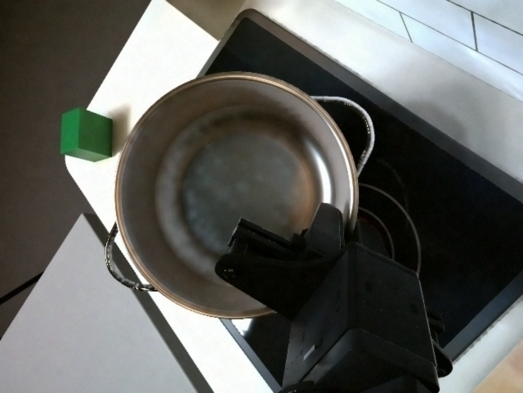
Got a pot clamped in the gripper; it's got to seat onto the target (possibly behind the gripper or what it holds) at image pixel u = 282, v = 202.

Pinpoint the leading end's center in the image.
(245, 196)
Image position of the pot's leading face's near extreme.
(320, 216)
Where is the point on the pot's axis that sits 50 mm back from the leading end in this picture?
(233, 195)
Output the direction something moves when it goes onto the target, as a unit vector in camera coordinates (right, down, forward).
[0.52, 0.14, 0.84]
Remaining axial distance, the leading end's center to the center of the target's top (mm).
40.9 mm
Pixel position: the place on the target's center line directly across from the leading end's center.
(250, 193)
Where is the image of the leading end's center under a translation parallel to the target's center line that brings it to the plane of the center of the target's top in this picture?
(277, 204)
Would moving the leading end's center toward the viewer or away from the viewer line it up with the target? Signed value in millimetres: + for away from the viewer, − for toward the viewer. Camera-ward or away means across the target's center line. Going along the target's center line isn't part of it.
-3.1
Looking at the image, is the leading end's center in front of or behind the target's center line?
behind
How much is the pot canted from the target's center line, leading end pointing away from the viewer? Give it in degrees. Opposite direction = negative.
28
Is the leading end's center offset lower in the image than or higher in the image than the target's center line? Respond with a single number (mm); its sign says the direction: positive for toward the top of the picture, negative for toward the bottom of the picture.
-2.4
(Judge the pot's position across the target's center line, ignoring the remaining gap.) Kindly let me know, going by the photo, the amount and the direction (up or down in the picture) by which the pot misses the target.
Down, 2.4 mm
